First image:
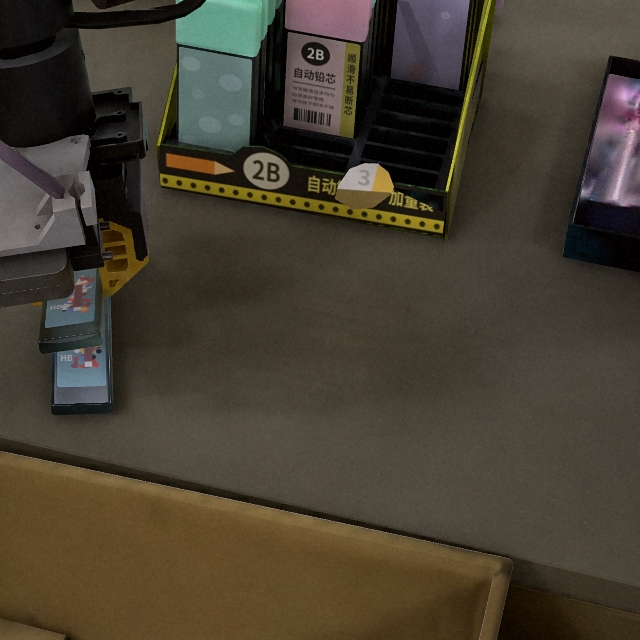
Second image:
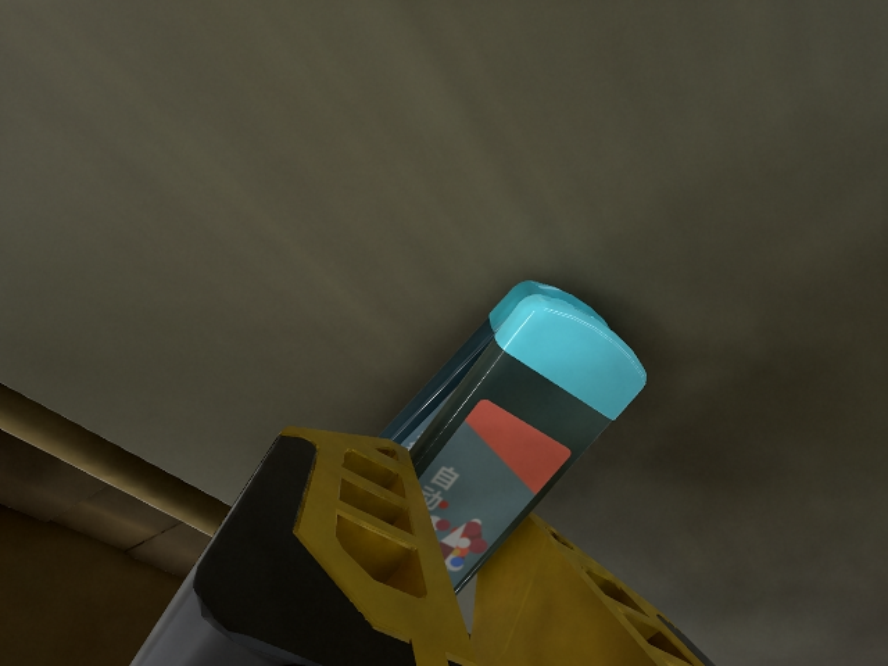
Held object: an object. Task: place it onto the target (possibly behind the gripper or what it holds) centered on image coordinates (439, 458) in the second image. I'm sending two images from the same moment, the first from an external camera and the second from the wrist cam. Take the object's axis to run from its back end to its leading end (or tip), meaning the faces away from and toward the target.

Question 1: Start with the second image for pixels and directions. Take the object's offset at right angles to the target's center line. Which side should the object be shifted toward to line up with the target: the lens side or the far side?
the far side

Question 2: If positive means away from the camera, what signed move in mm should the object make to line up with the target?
+4 mm

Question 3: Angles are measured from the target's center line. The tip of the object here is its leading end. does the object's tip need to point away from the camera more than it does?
no

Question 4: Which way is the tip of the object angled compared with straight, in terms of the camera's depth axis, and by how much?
Away from the camera, 18°

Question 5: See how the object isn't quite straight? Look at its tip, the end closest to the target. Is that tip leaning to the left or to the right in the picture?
Left

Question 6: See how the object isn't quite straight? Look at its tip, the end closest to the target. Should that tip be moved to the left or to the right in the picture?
Right

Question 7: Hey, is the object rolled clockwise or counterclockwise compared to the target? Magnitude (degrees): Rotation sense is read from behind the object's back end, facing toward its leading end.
0 degrees

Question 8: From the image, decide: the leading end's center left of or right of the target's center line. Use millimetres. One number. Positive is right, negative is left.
0

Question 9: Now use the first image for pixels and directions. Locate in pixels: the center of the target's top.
(81, 324)

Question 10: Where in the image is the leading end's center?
(75, 297)

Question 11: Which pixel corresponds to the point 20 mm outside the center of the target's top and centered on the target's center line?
(79, 296)

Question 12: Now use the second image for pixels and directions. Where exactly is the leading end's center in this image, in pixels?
(439, 504)

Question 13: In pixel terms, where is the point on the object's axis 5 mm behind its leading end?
(441, 520)

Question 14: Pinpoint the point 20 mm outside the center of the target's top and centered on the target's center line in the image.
(441, 528)

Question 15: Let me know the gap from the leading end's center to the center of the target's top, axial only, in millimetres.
16 mm

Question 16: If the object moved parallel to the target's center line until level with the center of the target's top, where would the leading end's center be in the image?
(438, 449)

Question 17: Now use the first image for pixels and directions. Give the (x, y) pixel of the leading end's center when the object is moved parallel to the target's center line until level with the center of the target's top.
(76, 320)

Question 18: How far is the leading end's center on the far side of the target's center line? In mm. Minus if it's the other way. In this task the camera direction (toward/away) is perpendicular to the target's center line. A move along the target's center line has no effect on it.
3

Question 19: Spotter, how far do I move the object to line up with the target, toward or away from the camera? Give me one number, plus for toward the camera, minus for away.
+3 mm
